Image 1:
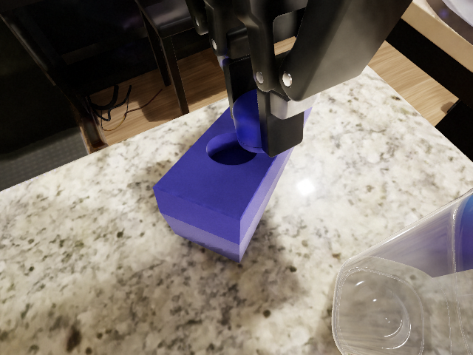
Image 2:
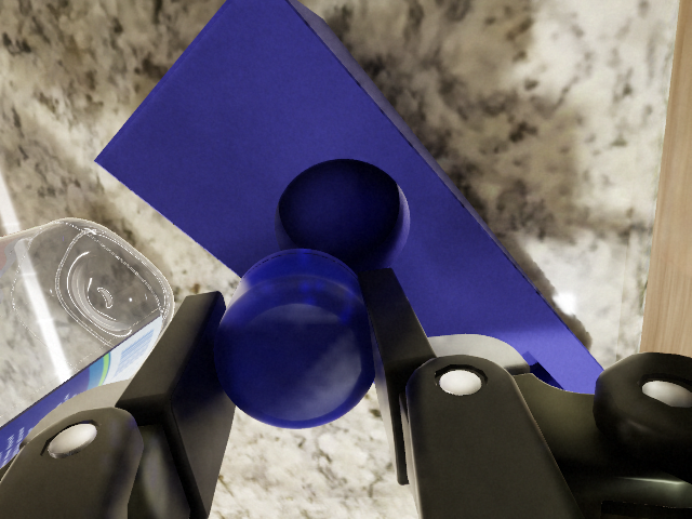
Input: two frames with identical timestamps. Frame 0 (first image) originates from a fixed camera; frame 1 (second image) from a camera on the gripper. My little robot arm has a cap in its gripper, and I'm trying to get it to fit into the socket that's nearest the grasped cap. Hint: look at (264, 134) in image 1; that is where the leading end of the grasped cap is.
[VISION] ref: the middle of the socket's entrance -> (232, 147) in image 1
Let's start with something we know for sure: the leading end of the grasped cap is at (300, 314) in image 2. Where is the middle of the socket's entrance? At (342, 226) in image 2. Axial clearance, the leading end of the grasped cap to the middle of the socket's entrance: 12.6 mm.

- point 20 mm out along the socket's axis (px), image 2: (349, 266)
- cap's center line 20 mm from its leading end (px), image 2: (297, 357)
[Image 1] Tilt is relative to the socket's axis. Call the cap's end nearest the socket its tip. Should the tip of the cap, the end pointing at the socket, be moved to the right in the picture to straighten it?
No
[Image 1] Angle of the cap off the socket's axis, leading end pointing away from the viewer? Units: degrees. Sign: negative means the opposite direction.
5
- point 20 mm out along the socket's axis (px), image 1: (231, 119)
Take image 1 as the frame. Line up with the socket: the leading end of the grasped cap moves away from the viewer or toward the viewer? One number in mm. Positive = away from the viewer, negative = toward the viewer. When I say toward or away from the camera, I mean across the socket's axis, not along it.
2.7
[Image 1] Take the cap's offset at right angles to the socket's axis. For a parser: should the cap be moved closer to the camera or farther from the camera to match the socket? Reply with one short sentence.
It should be moved farther from the camera.
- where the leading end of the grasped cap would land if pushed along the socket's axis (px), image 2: (302, 285)
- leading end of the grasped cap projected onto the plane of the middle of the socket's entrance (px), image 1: (262, 151)
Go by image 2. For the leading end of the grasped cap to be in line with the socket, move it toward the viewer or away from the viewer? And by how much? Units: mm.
toward, 15.5 mm
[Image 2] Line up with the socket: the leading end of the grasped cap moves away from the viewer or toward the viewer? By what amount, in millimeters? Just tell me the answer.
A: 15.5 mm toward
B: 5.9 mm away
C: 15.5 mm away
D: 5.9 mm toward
A
